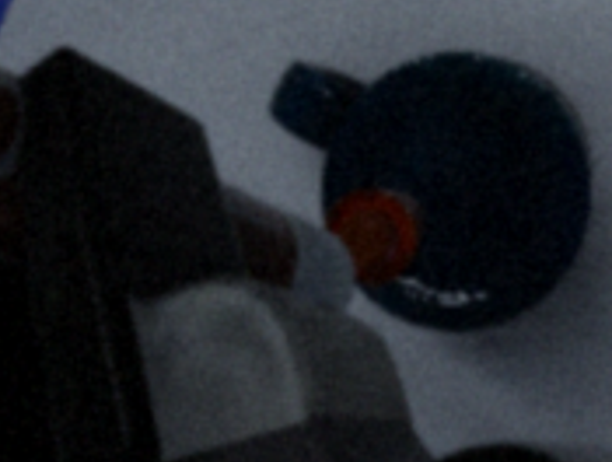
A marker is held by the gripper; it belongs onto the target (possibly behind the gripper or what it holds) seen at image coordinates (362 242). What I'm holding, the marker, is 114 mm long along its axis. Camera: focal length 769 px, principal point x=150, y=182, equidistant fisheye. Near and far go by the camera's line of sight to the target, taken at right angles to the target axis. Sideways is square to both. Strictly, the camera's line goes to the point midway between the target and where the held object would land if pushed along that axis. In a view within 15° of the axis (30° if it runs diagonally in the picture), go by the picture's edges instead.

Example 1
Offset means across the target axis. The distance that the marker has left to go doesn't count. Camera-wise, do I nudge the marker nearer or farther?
nearer

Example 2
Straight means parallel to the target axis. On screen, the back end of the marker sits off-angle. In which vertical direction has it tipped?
Up

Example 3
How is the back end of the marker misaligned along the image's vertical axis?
Tilted up

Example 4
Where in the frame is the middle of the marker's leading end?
x=303, y=284

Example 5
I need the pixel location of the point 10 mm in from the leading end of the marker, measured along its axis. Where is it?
x=270, y=272

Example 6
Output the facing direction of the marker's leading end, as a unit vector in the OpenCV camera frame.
[0.64, 0.29, 0.71]

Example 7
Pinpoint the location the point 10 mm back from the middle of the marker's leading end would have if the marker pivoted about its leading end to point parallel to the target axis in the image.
x=280, y=298

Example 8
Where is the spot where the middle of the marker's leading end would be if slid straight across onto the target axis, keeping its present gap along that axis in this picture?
x=317, y=267

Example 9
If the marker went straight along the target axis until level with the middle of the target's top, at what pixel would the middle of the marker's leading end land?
x=350, y=256
